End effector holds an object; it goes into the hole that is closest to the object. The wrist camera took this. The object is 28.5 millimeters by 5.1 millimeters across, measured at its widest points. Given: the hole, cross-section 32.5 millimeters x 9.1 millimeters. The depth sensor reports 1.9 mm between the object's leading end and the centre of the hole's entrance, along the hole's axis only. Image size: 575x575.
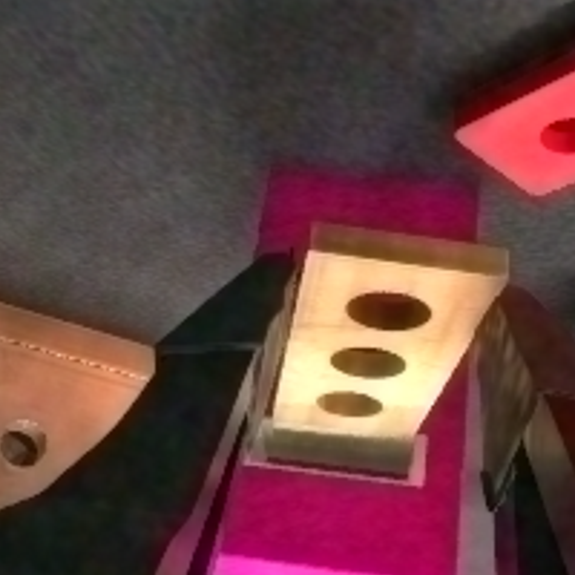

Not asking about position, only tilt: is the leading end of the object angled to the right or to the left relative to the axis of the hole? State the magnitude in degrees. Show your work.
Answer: Leading end at (342, 418)
50 mm back along its center line: (385, 309)
If it were straight, that would be at (340, 311)
The difference has a component of 45.6 px to the right
At about 6.35 px/mm, that's 45.6 / 6.35 = 7.2 mm
Its back end leans asin(7.2 / 50) = 8° that way, so its leading end points to the left
Final answer: left, 8 degrees

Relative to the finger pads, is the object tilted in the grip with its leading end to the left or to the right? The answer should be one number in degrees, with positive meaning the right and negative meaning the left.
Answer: 0

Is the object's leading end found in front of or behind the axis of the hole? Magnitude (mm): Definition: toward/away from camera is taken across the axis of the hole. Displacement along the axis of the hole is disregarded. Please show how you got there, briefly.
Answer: Leading end at (342, 418), hole at (332, 449)
Gap along the axis ≈ 1.9 mm
Pushed straight in, it lands at (342, 421)
Its miss has a component of 27.1 px away from the viewer
Scale that way ≈ 4.79 px/mm
Offset = 27.1 / 4.79 = 5.7 mm
Final answer: behind, 5.7 mm

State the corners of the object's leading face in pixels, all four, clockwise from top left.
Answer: (274, 397), (412, 416), (411, 440), (271, 421)

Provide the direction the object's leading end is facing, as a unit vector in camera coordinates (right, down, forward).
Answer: [-0.12, 0.52, 0.85]

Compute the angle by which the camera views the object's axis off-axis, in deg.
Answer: 21 degrees
